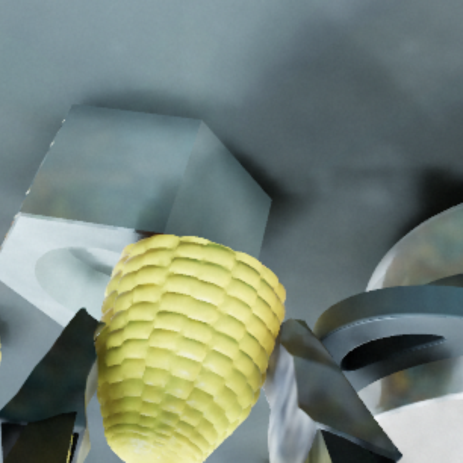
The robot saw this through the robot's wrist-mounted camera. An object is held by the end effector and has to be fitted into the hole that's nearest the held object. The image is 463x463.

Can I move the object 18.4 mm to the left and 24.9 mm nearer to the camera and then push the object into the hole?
Not yet. That move goes the wrong way. Move the object 18.4 mm to the left and 24.9 mm further from the camera. Then slide it straight in.
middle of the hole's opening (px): (113,292)
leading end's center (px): (202,281)
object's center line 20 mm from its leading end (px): (177,369)
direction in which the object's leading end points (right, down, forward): [0.19, -0.75, 0.64]
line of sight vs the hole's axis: 64°
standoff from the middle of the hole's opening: 3.9 mm
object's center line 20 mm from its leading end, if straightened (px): (177,369)
